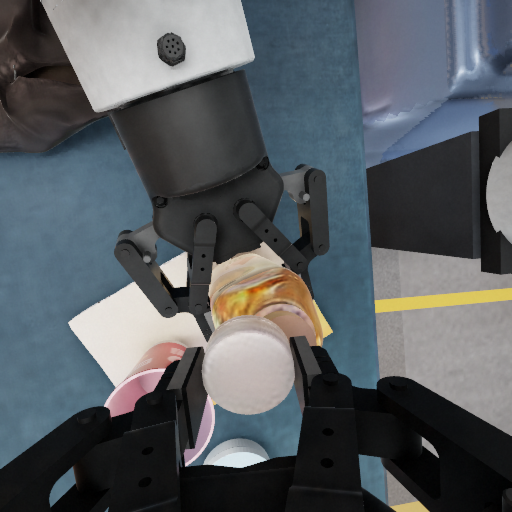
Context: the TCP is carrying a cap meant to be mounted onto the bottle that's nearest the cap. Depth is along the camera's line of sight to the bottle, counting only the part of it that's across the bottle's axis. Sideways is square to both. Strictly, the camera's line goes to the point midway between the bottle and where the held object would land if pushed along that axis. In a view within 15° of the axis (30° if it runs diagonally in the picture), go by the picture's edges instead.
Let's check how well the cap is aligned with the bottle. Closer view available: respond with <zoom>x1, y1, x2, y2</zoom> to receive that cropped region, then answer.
<zoom>110, 270, 330, 490</zoom>
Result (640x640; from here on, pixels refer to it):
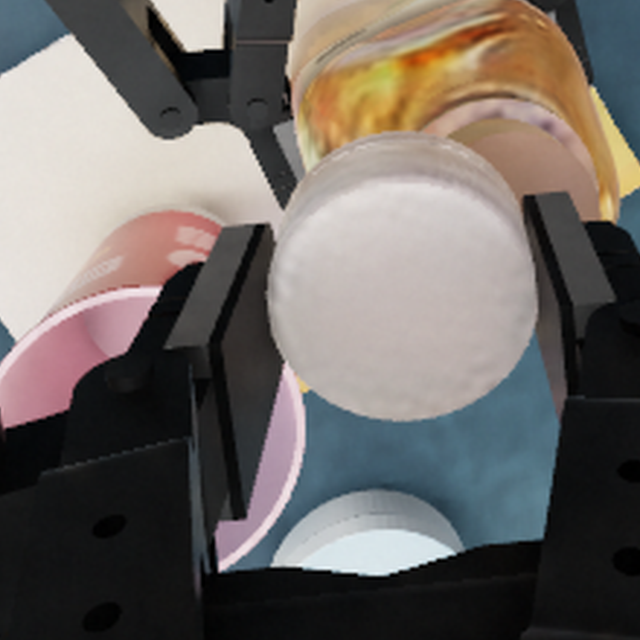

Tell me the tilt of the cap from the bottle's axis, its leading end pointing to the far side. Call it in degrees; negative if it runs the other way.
-4

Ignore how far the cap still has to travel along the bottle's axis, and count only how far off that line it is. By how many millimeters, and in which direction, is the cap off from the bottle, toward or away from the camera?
8.7 mm toward the camera

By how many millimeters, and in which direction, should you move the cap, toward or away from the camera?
8.7 mm away from the camera

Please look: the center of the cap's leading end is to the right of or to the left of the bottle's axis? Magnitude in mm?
16.6 mm left

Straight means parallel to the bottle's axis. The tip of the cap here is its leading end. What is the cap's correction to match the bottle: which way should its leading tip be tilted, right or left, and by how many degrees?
Left, 10 degrees

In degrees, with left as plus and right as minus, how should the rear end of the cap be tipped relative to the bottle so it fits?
-10°
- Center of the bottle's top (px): (510, 228)
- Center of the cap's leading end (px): (402, 244)
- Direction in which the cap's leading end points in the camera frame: [-0.02, -0.23, 0.97]
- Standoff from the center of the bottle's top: 5.5 mm
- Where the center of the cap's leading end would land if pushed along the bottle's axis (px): (398, 232)
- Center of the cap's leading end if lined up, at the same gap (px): (518, 240)
